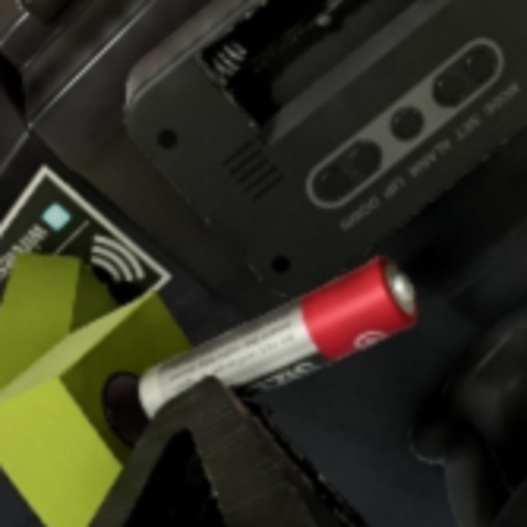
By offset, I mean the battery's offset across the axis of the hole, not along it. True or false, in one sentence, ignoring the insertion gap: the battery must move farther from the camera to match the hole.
False, it must not move farther from the camera.
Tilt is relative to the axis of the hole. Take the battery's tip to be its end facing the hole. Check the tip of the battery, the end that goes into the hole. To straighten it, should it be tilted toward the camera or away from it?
Away from it
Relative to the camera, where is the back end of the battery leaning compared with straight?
Away from the camera
